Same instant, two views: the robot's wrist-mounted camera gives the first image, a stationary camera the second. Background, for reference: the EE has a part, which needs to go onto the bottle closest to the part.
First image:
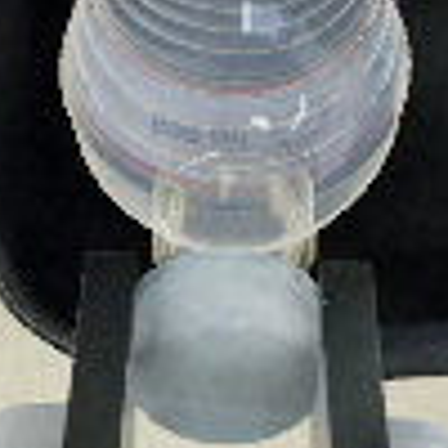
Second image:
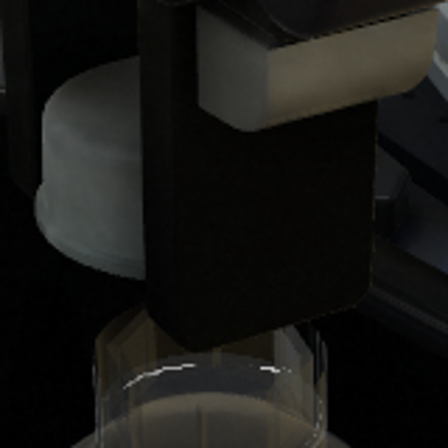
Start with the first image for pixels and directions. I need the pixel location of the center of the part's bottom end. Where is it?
x=227, y=322
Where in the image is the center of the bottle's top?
x=233, y=250
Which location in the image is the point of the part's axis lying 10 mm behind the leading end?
x=226, y=375
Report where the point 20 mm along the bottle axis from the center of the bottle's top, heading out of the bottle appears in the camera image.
x=233, y=344
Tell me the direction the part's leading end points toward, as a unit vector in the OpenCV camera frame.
[-0.02, -0.75, 0.66]
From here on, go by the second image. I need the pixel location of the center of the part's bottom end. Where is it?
x=175, y=210
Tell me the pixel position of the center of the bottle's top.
x=208, y=350
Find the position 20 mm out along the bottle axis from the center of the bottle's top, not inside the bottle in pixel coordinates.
x=203, y=191
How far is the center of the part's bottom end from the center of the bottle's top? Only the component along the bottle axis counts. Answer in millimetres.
19.3 mm
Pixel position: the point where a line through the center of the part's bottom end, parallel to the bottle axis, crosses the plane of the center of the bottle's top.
x=181, y=364
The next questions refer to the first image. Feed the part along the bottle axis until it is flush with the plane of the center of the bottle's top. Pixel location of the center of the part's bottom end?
x=228, y=232
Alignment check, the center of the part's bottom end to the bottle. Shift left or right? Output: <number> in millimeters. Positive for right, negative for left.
0.8
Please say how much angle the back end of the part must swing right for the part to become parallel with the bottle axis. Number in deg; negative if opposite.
0
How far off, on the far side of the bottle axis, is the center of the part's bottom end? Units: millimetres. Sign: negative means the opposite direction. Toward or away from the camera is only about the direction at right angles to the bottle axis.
-3.9
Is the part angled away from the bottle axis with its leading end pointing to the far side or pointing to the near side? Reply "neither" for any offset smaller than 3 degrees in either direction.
neither
